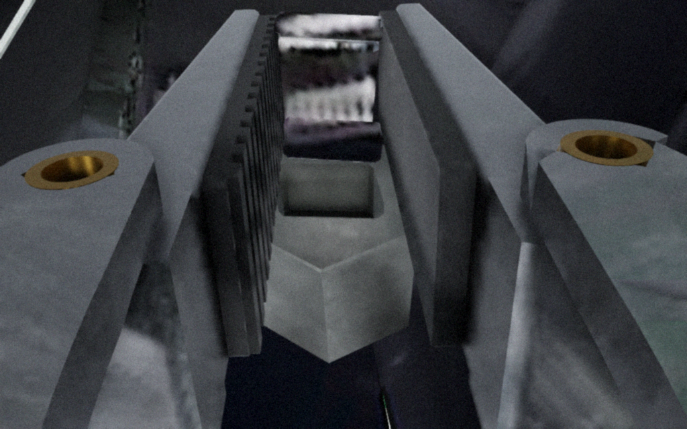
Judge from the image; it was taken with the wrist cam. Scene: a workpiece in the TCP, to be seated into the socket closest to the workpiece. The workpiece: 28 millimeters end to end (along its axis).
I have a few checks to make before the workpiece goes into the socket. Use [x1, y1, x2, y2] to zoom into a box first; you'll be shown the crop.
[160, 0, 540, 380]
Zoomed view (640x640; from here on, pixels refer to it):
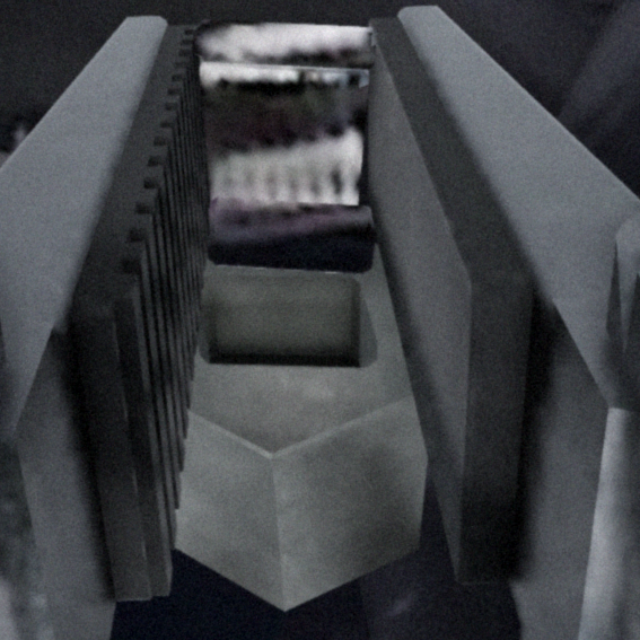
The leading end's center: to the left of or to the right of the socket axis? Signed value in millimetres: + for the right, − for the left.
0.6
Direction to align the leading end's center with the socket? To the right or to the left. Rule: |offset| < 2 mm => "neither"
neither
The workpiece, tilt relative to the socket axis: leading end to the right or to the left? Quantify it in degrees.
3.6° left
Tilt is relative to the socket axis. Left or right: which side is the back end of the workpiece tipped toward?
Right
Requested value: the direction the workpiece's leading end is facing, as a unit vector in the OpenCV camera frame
[-0.04, 0.69, 0.72]
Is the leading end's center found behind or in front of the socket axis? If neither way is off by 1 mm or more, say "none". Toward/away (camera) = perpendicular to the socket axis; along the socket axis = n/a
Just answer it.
none
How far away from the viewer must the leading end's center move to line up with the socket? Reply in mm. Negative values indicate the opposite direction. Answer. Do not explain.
0.1
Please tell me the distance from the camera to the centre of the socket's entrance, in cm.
13.2 cm
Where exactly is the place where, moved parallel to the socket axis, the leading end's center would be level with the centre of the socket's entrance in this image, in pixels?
(289, 319)
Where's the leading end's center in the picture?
(285, 245)
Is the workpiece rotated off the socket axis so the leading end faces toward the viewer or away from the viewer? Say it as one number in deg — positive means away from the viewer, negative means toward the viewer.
-2.0
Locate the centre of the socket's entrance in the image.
(284, 319)
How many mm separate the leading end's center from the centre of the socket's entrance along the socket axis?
12.3 mm
